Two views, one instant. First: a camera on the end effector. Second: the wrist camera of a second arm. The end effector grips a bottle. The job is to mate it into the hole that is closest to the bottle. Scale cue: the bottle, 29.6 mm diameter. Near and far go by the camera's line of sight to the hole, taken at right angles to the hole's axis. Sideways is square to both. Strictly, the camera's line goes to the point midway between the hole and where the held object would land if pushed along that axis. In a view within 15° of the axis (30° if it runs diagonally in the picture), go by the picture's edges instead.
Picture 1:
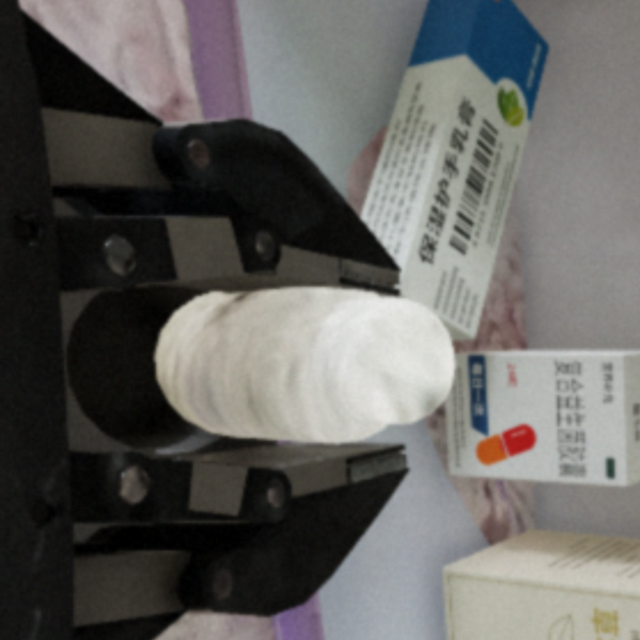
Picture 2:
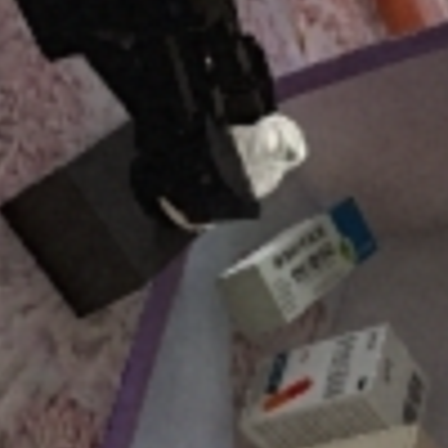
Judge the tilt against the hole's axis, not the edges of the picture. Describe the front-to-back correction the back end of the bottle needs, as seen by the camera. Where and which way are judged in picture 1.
Leaning away from the camera
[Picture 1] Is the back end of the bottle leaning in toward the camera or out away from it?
toward
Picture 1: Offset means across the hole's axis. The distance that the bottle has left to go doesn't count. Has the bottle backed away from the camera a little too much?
Yes
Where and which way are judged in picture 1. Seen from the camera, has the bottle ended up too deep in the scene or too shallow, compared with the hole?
Too deep
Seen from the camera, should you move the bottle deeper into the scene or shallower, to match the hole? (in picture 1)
Shallower
